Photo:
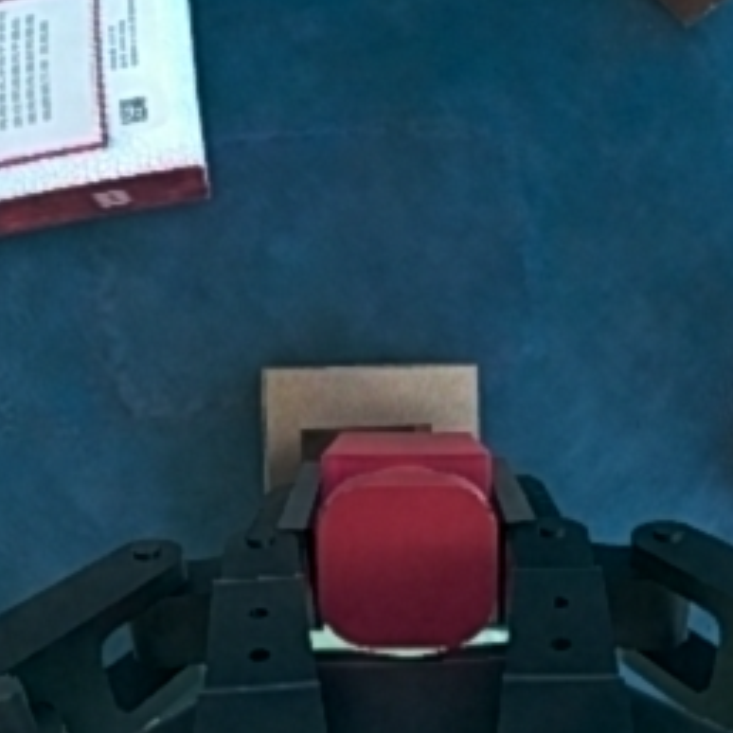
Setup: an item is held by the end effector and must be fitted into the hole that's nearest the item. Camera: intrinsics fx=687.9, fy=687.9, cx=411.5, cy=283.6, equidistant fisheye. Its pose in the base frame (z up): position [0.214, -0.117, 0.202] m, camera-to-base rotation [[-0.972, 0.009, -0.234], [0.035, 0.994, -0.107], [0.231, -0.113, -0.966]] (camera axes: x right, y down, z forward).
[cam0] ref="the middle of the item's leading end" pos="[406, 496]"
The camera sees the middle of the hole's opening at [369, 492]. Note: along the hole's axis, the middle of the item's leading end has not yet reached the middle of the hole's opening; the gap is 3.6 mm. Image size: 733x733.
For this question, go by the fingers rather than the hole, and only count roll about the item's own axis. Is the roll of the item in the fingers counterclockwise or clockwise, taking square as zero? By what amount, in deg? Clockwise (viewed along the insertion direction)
clockwise, 2 degrees
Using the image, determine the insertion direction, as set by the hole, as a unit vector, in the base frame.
[0.00, 0.00, -1.00]
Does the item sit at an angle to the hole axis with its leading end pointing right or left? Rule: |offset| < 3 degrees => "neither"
right
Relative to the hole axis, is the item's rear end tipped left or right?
left
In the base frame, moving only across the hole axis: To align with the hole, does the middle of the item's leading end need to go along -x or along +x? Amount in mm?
+x, 8.4 mm
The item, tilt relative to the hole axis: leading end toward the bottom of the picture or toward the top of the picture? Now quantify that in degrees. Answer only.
up, 1 degree
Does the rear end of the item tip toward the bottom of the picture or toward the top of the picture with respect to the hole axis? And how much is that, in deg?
down, 1 degree
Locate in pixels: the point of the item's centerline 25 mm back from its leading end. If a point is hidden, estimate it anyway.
[406, 521]
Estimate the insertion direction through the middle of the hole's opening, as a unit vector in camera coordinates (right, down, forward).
[-0.23, 0.11, 0.97]
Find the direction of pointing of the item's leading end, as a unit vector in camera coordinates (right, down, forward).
[-0.01, 0.11, 0.99]
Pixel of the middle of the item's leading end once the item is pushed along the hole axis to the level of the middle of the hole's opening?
[402, 494]
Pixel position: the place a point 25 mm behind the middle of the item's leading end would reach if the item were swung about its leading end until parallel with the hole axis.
[433, 519]
